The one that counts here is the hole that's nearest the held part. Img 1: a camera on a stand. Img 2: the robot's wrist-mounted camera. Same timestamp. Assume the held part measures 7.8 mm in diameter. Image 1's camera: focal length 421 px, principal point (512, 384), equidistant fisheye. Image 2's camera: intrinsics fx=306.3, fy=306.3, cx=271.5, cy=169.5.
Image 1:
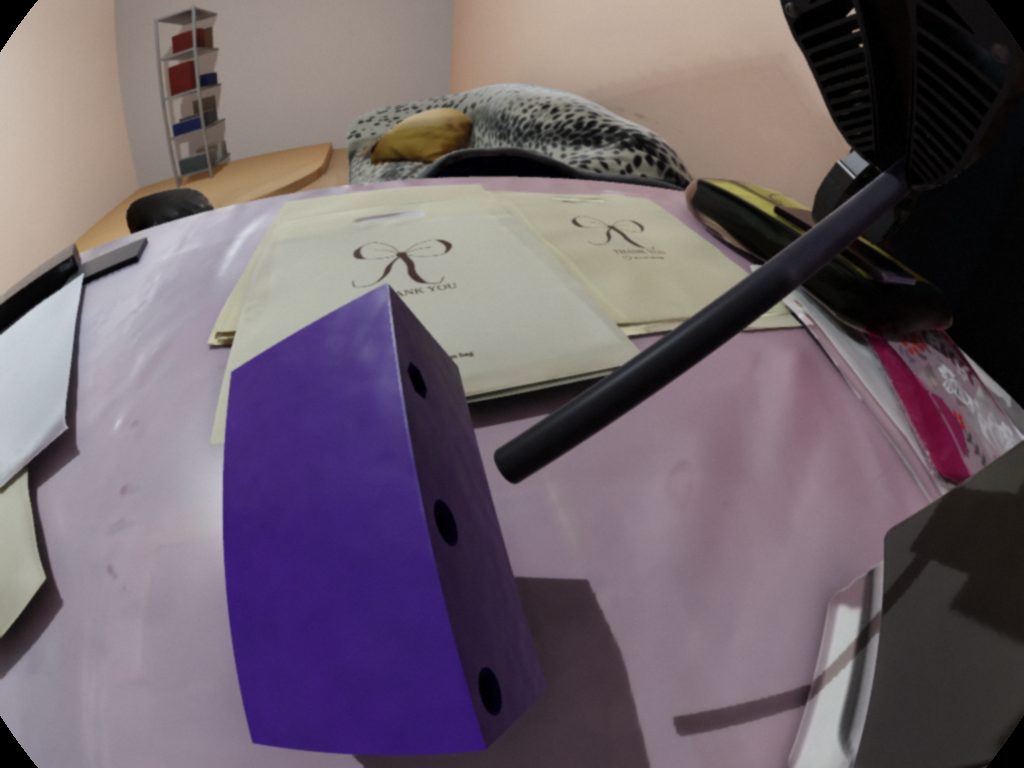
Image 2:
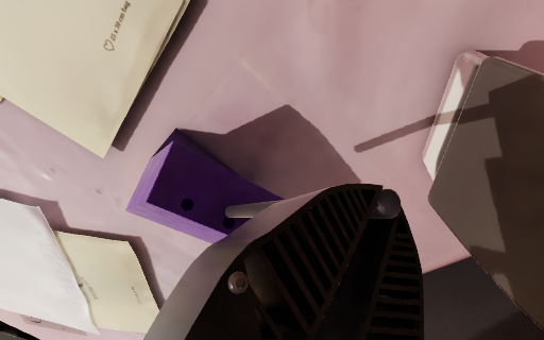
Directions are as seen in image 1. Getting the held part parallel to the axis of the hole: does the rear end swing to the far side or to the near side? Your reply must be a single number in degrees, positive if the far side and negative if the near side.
5
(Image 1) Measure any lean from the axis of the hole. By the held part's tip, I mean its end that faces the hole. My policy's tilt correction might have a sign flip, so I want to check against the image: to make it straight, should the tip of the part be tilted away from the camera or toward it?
The tip should be tilted toward the camera.
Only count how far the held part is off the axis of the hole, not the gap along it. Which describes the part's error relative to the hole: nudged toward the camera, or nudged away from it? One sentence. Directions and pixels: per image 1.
It's nudged away from the camera.
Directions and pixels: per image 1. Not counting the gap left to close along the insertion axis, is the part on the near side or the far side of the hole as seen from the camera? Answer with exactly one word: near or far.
far
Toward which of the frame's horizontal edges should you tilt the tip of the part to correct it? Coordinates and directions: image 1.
Toward the top edge
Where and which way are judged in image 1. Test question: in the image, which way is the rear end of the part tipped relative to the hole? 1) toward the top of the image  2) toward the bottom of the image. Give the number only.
1
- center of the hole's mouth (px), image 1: (446, 522)
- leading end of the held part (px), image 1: (503, 469)
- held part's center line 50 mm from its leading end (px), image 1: (714, 325)
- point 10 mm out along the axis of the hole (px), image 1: (494, 507)
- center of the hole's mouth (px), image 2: (229, 222)
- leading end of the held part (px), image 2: (230, 211)
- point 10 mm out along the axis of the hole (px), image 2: (236, 221)
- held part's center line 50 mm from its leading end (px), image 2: (258, 210)
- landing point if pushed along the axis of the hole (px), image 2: (221, 213)
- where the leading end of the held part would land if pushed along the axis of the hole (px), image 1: (446, 489)
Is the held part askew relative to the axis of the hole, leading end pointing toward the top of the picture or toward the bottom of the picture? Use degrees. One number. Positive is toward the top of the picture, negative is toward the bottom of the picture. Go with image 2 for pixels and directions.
3
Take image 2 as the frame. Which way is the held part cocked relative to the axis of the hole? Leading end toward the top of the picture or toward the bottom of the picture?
up
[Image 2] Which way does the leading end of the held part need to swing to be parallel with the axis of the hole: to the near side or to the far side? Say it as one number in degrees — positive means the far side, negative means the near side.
-12
